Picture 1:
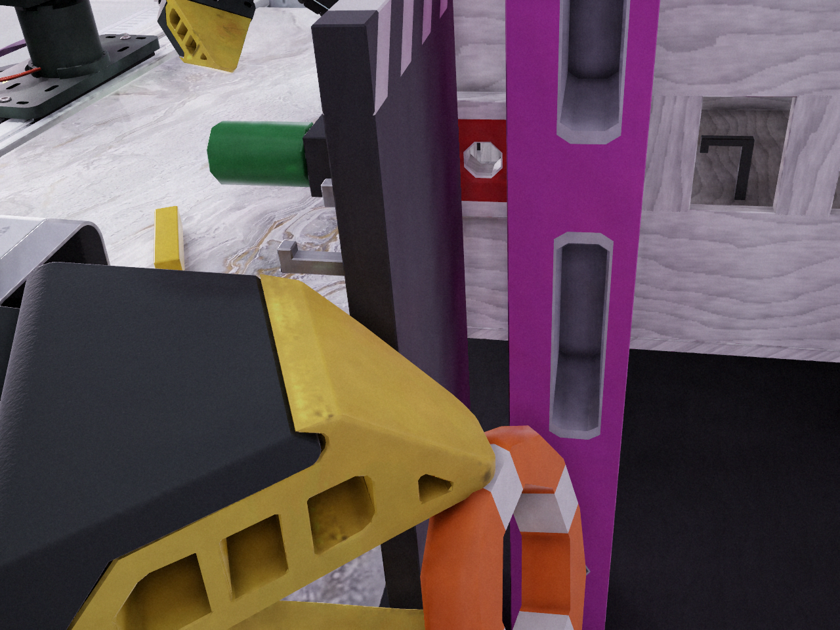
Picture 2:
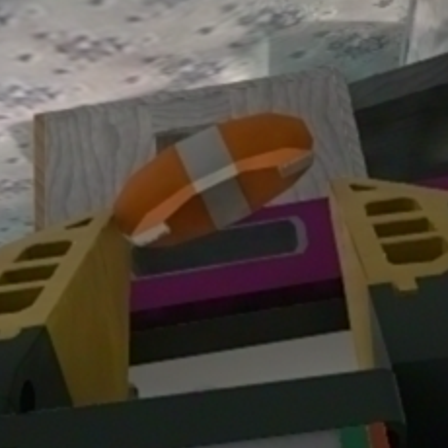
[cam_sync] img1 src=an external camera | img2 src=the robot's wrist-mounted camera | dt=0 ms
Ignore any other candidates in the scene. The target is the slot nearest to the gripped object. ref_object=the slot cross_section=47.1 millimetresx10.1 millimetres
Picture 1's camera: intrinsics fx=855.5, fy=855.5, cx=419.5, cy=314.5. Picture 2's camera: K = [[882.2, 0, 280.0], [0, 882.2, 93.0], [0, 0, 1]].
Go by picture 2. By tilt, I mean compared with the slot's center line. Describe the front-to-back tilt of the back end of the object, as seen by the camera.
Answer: Leaning toward the camera

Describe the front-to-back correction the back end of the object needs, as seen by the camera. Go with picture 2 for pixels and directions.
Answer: Leaning away from the camera

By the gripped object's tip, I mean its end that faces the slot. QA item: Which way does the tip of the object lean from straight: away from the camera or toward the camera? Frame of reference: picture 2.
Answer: The tip leans 11° away from the camera.

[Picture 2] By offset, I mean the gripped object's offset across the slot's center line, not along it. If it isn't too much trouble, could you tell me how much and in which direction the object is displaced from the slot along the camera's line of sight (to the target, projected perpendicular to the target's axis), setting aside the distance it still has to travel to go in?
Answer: 4.7 mm toward the camera

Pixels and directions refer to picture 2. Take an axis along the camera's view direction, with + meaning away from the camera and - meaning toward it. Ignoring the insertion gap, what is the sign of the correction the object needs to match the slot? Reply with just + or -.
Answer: +

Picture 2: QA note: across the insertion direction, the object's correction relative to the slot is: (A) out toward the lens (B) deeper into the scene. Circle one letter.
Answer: B

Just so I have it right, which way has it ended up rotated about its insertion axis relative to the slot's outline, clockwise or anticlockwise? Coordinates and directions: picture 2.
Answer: Anticlockwise

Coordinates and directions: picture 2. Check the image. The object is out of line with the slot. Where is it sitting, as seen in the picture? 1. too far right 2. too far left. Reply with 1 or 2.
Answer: 1

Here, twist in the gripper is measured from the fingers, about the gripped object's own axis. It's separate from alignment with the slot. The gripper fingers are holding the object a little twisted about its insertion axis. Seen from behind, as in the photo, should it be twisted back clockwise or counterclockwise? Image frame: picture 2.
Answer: Clockwise
